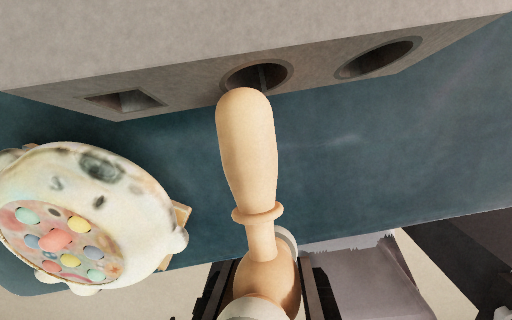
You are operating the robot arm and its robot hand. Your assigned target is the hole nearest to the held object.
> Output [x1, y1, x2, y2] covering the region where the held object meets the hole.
[110, 20, 400, 310]
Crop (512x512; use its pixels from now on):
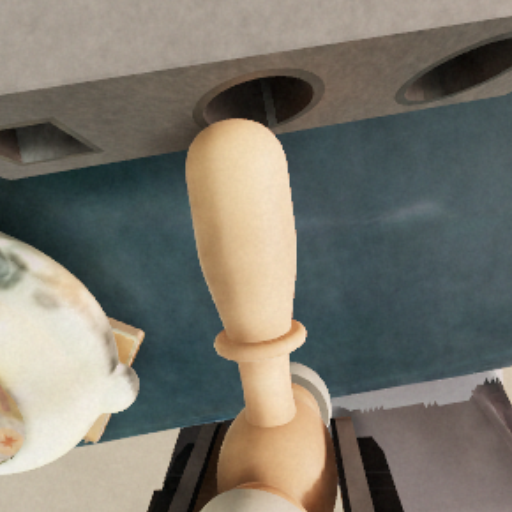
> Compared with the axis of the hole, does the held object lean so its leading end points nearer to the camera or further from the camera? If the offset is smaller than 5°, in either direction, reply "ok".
ok
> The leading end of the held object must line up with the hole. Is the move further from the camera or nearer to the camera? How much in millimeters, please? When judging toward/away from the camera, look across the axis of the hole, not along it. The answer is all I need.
5.2 mm nearer
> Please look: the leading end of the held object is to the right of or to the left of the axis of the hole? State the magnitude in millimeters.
8.8 mm left
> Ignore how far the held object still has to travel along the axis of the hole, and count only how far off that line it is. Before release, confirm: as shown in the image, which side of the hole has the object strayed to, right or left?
Left
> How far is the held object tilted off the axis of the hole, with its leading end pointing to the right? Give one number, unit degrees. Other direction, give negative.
3
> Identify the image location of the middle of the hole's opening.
[258, 108]
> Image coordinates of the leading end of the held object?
[230, 124]
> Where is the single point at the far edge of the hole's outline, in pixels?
[259, 128]
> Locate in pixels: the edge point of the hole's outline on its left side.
[204, 119]
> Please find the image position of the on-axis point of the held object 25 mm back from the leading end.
[242, 208]
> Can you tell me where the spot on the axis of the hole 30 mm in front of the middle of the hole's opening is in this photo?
[278, 215]
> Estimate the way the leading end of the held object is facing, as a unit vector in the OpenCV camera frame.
[-0.14, -0.99, -0.04]
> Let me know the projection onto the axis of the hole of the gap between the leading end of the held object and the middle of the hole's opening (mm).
0.8
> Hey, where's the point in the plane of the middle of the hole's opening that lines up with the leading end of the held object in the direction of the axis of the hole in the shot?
[229, 122]
